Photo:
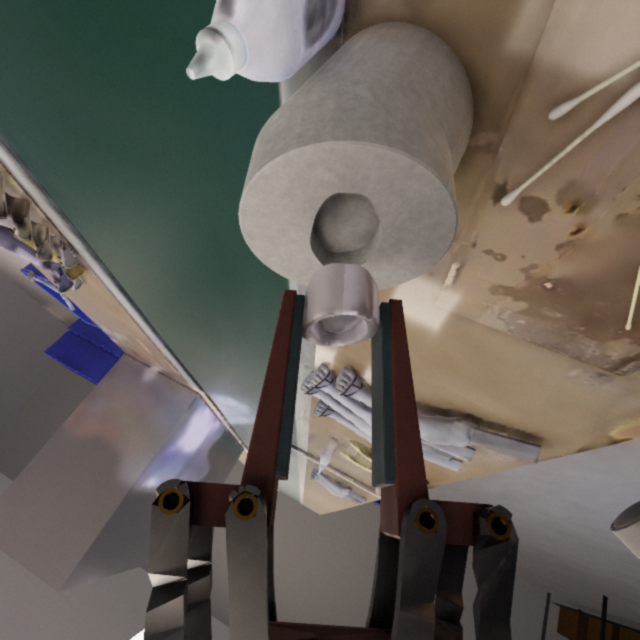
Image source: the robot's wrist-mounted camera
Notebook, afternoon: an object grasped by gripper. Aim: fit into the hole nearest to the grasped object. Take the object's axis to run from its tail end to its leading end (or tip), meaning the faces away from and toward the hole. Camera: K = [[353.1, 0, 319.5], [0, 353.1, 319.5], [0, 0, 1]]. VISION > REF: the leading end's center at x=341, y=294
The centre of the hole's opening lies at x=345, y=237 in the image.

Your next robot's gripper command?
Tilt the object's tail end 6° towards the camera, pivoting on its leading end. Then guide it straight in.
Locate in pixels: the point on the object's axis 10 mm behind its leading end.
x=339, y=318
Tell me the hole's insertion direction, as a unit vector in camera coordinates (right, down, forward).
[0.08, -0.89, 0.45]
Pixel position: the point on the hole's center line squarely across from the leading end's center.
x=341, y=294
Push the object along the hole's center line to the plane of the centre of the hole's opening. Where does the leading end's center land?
x=344, y=237
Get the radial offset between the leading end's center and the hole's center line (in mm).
0
